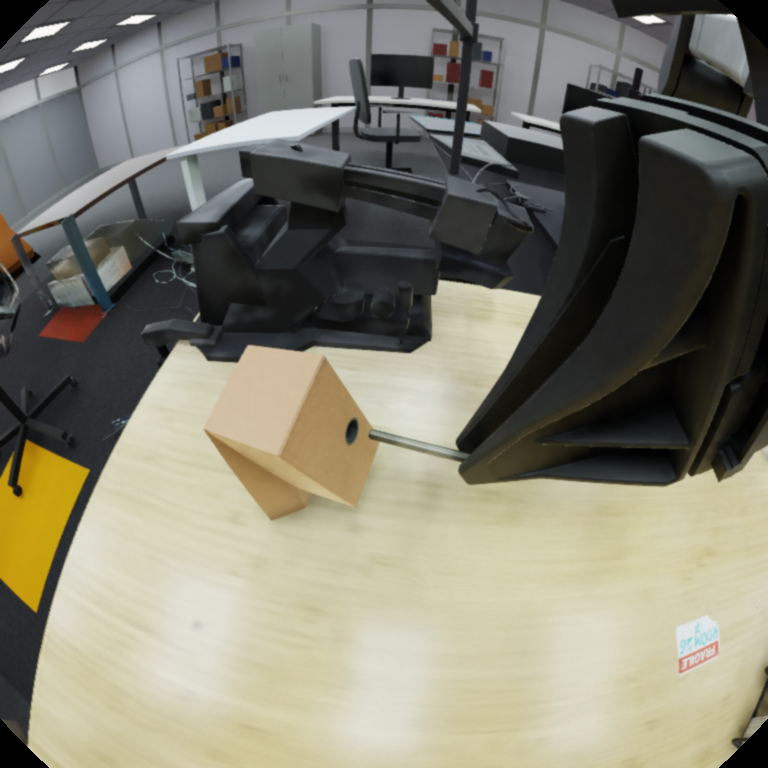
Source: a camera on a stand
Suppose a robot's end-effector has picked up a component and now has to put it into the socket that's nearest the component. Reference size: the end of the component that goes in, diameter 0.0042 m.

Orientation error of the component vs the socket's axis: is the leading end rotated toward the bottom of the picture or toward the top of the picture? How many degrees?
Up, 2.0 degrees
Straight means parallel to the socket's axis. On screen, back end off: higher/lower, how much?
Lower, 2.0°
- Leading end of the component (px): [369, 433]
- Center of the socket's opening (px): [352, 431]
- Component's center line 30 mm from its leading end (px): [441, 452]
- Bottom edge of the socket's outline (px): [349, 443]
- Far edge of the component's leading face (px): [371, 434]
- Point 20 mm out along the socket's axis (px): [397, 441]
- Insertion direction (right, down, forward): [-0.92, -0.15, 0.37]
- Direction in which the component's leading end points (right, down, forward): [-0.93, -0.20, 0.32]
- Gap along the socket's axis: 8 mm
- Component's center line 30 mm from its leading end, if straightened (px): [441, 449]
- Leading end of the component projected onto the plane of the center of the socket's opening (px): [352, 429]
